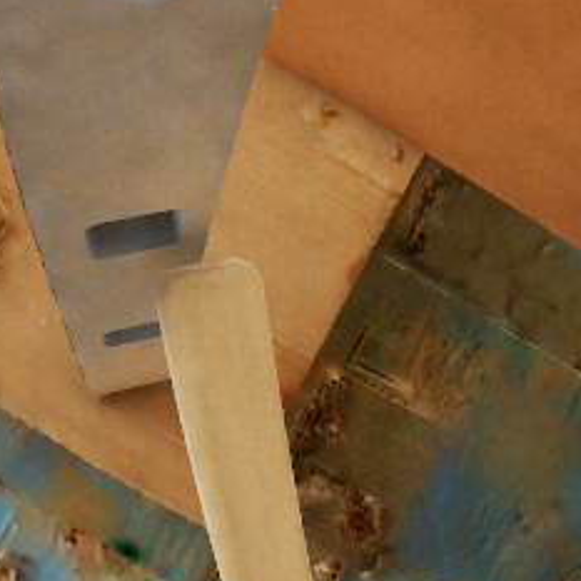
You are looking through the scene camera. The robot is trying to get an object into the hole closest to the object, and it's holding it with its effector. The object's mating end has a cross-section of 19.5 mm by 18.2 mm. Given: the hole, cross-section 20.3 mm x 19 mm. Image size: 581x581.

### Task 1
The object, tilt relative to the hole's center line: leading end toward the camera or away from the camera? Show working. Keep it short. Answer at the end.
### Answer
If it were straight, the object would be seen about 73° from end-on
It's seen about 100° from end-on
Its rear end leans 100 - 73 = 27° away from the camera, so its leading end points toward the camera
=> Toward
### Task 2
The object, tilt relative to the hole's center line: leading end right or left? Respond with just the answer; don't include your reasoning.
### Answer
Right
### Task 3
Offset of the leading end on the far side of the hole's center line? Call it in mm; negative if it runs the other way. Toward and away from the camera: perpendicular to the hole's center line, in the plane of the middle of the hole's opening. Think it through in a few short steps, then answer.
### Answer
Leading end at (203, 267), hole at (136, 235)
Gap along the axis ≈ 9.2 mm
Pushed straight in, it lands at (192, 225)
Its miss has a component of 3.2 px away from the camera
Scale that way ≈ 1.82 px/mm
Offset = 3.2 / 1.82 = 1.8 mm
=> +1.8
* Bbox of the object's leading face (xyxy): [151, 254, 259, 284]
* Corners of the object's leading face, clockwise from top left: (151, 271), (234, 254), (259, 264), (167, 284)
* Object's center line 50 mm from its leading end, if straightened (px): (273, 520)
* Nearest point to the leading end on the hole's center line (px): (146, 279)
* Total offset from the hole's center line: 11.5 mm
